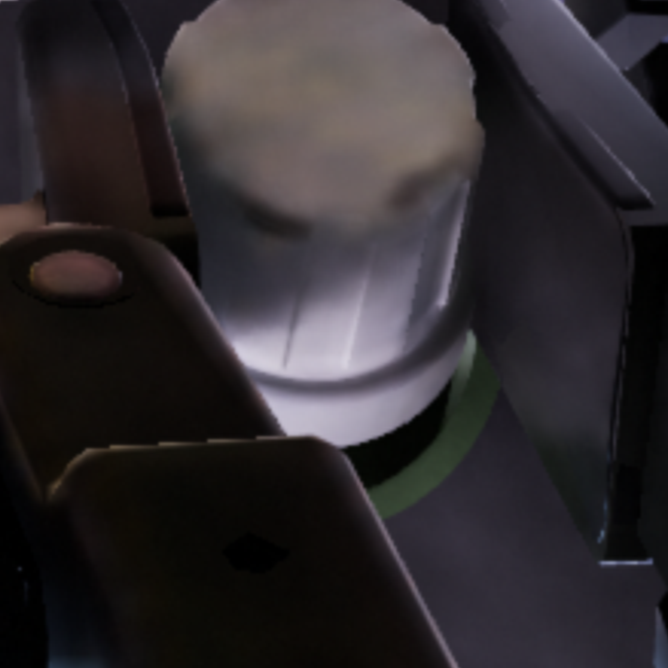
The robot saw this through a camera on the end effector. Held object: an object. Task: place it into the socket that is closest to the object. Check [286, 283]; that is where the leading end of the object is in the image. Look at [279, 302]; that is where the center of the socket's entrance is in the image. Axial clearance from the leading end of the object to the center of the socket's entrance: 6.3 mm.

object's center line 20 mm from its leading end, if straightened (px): [304, 211]

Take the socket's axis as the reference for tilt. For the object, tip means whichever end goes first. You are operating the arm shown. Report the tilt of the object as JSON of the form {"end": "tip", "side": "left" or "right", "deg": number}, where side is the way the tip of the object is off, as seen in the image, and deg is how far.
{"end": "tip", "side": "left", "deg": 4}

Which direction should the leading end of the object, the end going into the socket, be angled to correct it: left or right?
right
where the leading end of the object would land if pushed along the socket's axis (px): [281, 302]
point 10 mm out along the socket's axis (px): [287, 271]

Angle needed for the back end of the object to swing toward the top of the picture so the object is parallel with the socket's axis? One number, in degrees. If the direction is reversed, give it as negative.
-15
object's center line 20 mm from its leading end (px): [317, 132]
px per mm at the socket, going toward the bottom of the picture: 13.9
